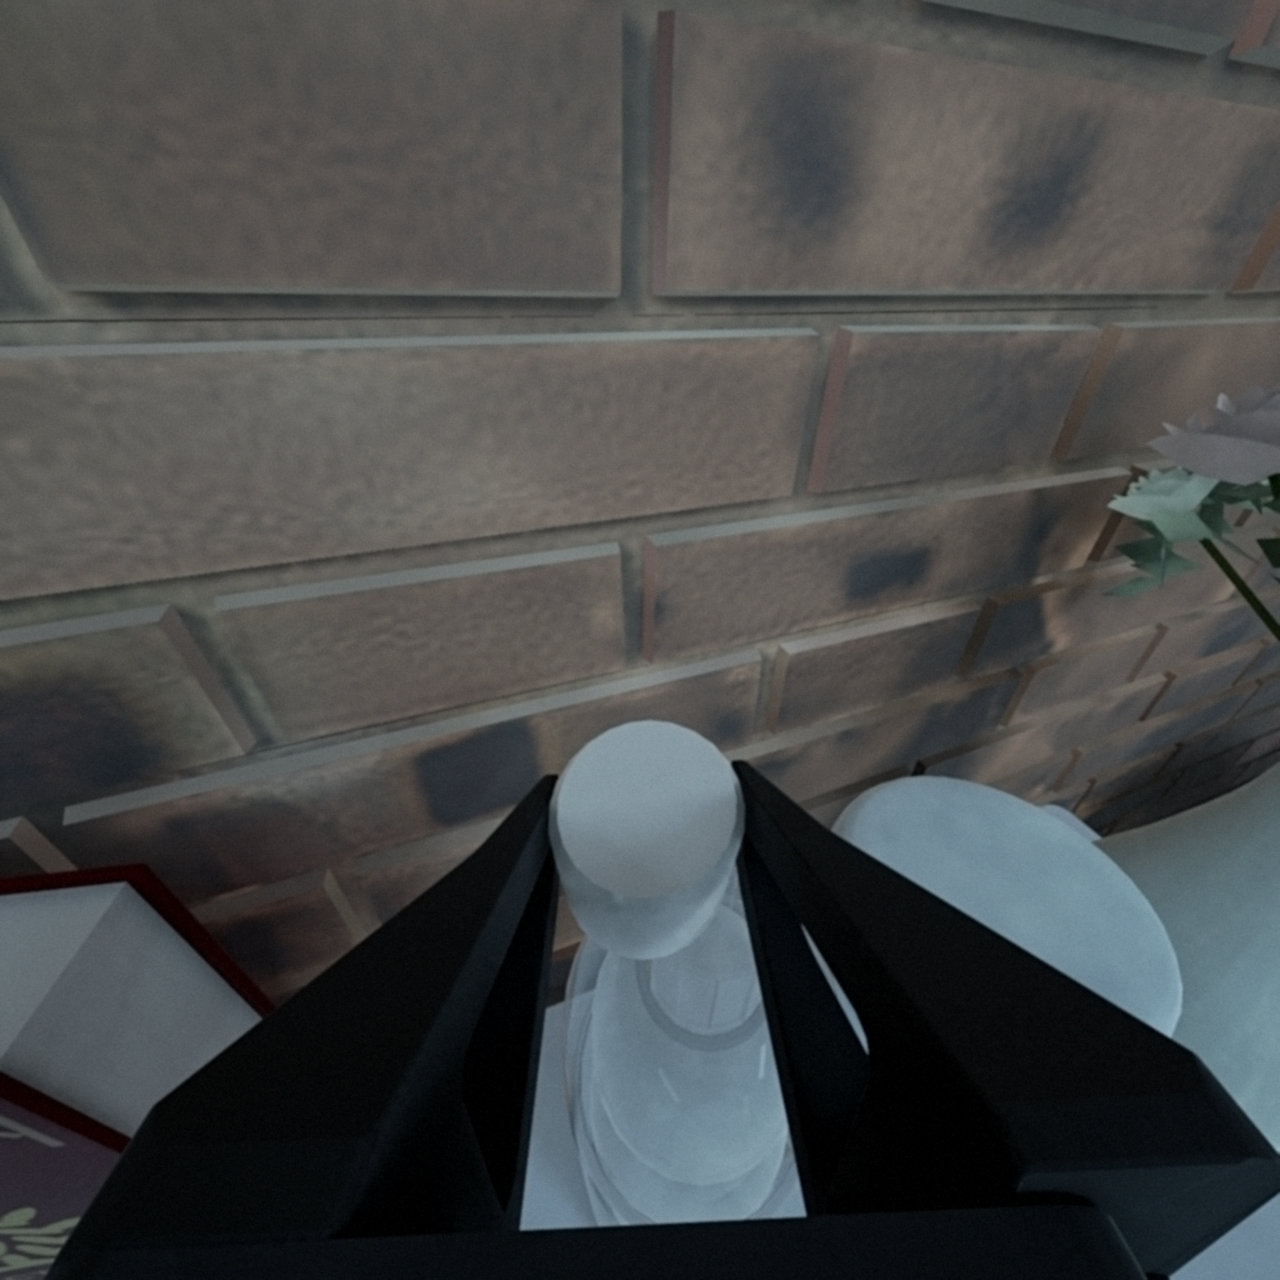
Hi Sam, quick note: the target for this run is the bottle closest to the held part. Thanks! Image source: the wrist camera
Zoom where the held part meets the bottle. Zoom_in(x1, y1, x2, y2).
zoom_in(430, 690, 830, 1090)
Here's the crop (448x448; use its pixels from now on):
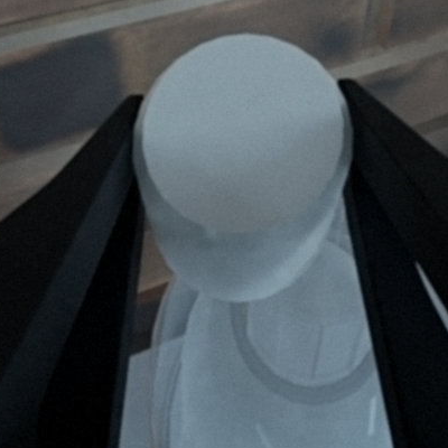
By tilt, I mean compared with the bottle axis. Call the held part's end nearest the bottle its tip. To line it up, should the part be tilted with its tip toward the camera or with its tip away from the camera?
Tilt it 12° with its tip toward the camera.
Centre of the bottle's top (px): [317, 241]
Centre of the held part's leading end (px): [242, 191]
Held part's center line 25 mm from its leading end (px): [242, 135]
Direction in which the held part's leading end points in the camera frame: [0.00, 0.68, 0.73]
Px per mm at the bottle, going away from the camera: 4.7
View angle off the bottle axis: 29°
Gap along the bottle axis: 15 mm
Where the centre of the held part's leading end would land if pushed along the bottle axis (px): [241, 232]
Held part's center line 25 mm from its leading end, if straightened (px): [243, 107]
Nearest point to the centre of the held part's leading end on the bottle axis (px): [324, 201]
